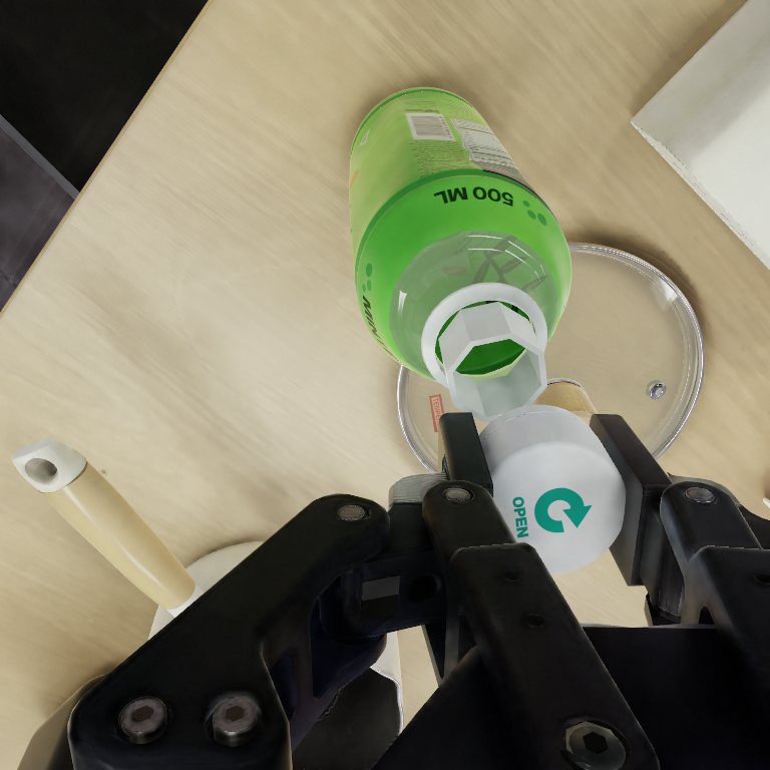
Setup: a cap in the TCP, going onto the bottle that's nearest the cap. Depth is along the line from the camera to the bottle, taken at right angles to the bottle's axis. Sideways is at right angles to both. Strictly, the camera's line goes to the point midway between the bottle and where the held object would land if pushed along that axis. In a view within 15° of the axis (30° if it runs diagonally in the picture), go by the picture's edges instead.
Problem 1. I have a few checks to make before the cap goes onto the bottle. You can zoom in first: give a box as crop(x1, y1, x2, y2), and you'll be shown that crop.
crop(340, 300, 650, 610)
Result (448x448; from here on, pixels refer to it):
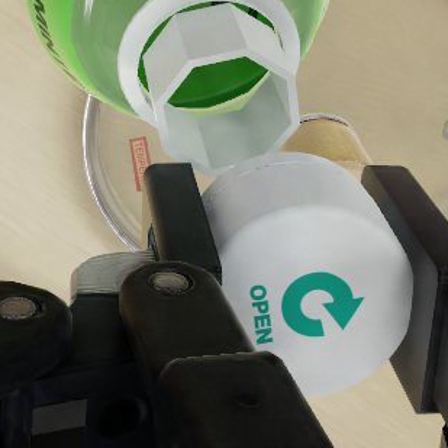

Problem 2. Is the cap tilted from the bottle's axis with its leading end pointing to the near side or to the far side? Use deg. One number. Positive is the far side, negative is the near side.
+13

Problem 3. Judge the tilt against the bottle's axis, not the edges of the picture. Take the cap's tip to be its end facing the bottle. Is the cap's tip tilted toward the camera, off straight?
No.

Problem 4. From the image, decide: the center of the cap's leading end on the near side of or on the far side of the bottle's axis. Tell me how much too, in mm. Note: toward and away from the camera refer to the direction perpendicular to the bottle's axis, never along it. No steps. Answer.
13 mm to the far side

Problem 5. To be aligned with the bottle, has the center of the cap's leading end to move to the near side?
yes

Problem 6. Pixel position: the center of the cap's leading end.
(281, 241)

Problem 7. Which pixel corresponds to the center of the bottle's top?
(228, 115)

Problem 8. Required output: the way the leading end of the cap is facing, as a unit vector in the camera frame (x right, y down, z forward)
[0.01, -0.32, 0.95]

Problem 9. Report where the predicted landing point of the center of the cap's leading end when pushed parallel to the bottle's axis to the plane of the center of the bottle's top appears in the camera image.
(256, 173)
